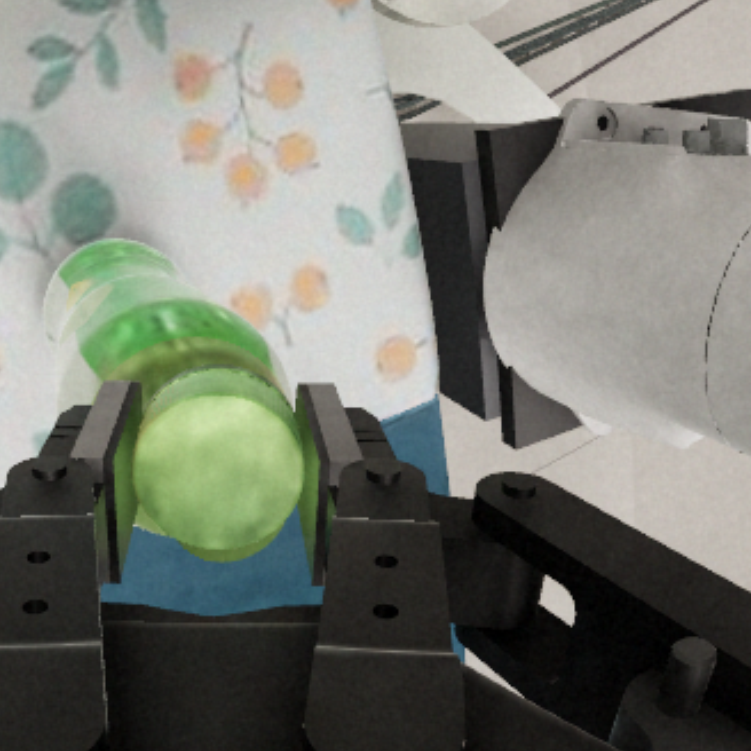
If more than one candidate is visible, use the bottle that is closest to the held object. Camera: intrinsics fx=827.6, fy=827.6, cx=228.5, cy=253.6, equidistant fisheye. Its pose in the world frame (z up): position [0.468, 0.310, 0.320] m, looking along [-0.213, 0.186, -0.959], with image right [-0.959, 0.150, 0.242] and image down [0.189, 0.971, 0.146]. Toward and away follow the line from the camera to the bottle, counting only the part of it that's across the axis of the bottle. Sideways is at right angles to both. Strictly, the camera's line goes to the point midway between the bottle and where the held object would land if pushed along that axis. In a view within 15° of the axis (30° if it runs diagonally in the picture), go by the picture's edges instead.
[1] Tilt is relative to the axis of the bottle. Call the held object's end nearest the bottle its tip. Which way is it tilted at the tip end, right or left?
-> right

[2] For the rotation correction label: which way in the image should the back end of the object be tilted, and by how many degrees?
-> Right, 12.6°

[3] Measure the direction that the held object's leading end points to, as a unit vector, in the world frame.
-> [-0.25, 0.04, -0.97]

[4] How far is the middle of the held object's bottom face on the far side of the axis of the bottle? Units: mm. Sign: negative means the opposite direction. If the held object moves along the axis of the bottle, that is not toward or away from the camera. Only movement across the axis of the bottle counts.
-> -16.2

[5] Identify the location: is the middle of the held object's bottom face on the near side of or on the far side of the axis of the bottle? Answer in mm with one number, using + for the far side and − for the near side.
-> -16.2

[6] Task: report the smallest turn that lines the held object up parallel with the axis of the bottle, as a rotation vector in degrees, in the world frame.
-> [-2, -14, 0]

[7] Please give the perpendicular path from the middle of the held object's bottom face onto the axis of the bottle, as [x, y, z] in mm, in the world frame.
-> [-0.5, 17.0, 0.0]

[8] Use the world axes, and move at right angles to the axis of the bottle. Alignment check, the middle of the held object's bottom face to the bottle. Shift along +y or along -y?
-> +y

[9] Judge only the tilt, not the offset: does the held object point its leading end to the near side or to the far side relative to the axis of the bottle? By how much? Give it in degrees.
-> 7.0° to the far side

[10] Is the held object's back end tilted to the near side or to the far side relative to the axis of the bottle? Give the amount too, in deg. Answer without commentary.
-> 7.0° to the near side
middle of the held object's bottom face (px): (219, 440)
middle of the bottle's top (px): (229, 508)
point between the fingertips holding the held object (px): (218, 443)
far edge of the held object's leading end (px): (255, 504)
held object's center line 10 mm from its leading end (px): (218, 460)
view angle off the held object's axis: 21.4°
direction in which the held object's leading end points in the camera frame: [0.01, -0.15, 0.99]
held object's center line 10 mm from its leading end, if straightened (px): (232, 460)
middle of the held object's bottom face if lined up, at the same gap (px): (235, 517)
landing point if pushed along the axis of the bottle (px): (214, 432)
